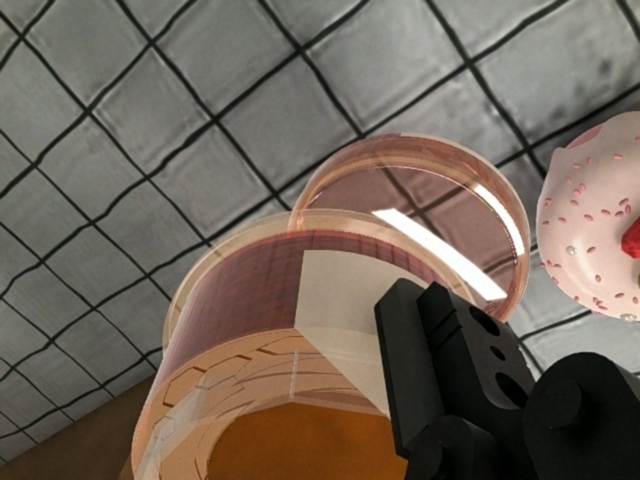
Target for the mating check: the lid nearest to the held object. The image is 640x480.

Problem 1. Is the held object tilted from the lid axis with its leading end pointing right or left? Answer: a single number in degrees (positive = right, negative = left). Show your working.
Leading end at [324, 347]
30 mm back along its center line: [319, 427]
If it were straight, that would be at [289, 433]
The difference has a component of 26.1 px right
At about 4.39 px/mm, that's 26.1 / 4.39 = 5.9 mm
Its tail end leans asin(5.9 / 30) = 11° that way, so its leading end points left
So: -11

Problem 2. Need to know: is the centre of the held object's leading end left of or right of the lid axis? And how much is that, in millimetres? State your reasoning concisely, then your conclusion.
Leading end at [324, 347], lid at [400, 267]
Gap along the axis ≈ 35.1 mm
Pushed straight on, it lands at [353, 273]
Its miss has a component of 42.8 px left
Scale that way ≈ 3.22 px/mm
Offset = 42.8 / 3.22 = 13.3 mm
So: 13.3 mm left

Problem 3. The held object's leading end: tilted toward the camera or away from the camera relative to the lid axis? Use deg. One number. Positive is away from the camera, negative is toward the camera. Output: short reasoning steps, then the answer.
If it were straight, the held object would be seen about 45° from end-on
It's seen about 37° from end-on
Its tail end leans 45 - 37 = 8° toward the camera, so its leading end points away from the camera
So: 8

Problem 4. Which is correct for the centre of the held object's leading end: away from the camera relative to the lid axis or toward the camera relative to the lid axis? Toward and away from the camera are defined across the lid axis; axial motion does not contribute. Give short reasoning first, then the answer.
Leading end at [324, 347], lid at [400, 267]
Gap along the axis ≈ 35.1 mm
Pushed straight on, it lands at [353, 273]
Its miss has a component of 21.0 px away from the camera
Scale that way ≈ 2.57 px/mm
Offset = 21.0 / 2.57 = 8.2 mm
So: Away

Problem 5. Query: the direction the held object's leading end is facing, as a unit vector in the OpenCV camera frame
[0.04, -0.45, 0.89]

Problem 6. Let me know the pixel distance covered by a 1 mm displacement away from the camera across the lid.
2.6

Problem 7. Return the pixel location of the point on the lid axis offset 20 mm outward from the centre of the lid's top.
[389, 307]

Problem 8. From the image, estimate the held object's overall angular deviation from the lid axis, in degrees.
15
